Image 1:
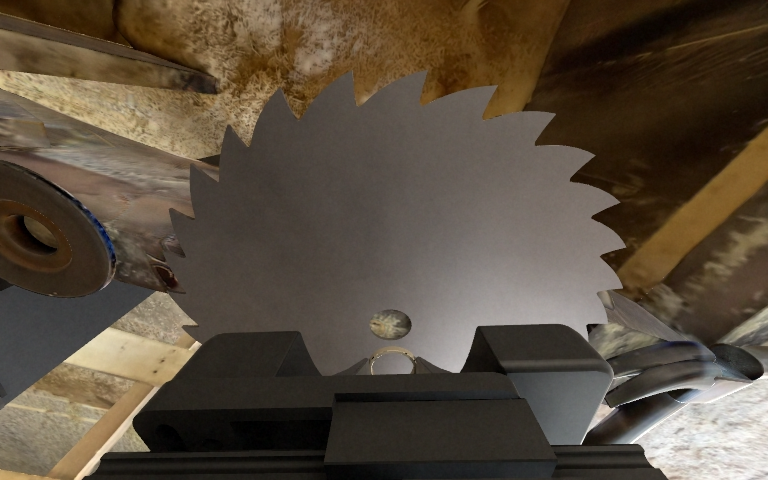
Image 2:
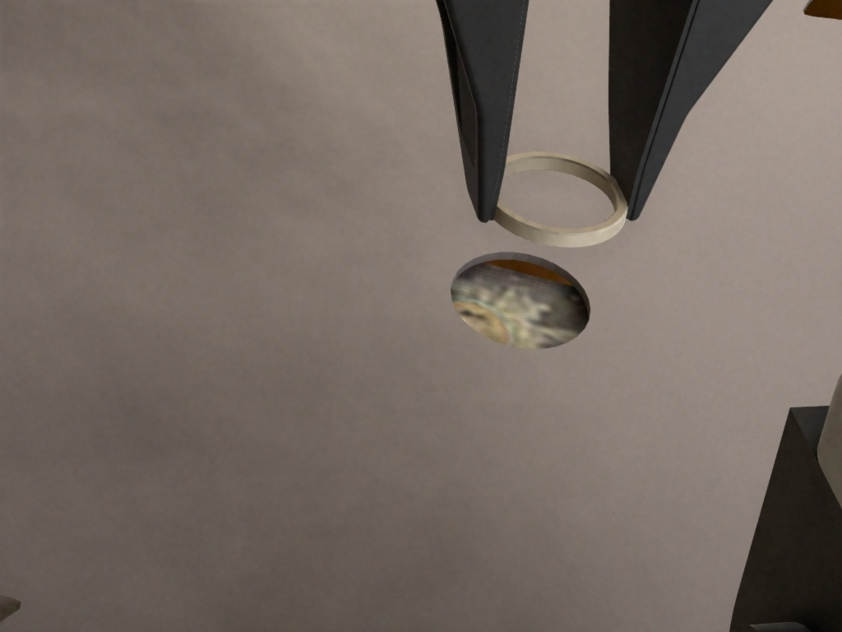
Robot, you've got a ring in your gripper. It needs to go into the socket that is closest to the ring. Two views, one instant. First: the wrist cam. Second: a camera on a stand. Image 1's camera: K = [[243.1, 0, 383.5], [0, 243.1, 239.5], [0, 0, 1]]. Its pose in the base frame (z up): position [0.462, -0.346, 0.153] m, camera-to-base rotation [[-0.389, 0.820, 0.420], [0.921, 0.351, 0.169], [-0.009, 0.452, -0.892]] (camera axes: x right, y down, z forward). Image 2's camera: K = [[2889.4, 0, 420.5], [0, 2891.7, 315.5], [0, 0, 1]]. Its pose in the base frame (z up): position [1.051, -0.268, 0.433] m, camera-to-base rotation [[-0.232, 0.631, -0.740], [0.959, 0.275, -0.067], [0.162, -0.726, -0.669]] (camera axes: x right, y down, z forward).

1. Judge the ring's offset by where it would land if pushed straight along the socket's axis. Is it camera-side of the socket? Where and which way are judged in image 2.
Yes.

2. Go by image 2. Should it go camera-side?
No.

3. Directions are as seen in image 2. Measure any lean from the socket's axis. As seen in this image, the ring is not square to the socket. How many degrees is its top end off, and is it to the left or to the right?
2 degrees, to the left

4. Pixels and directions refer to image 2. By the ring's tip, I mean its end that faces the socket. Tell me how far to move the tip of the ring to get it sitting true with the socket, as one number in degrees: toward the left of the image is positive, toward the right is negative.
2°

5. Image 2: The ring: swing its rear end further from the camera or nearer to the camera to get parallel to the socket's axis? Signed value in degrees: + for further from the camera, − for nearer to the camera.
-6

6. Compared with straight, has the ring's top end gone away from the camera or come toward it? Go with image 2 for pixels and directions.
Away

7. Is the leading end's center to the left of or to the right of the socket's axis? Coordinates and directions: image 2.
Right

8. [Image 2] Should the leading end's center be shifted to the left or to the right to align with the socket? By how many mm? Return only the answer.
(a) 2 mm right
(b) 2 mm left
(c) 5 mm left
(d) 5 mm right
b
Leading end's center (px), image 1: [392, 365]
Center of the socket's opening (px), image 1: [390, 325]
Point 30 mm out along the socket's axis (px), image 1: [391, 363]
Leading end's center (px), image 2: [553, 205]
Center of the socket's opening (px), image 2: [520, 299]
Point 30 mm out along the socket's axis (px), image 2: [547, 194]
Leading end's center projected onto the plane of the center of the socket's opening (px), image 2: [527, 308]
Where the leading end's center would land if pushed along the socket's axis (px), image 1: [391, 328]
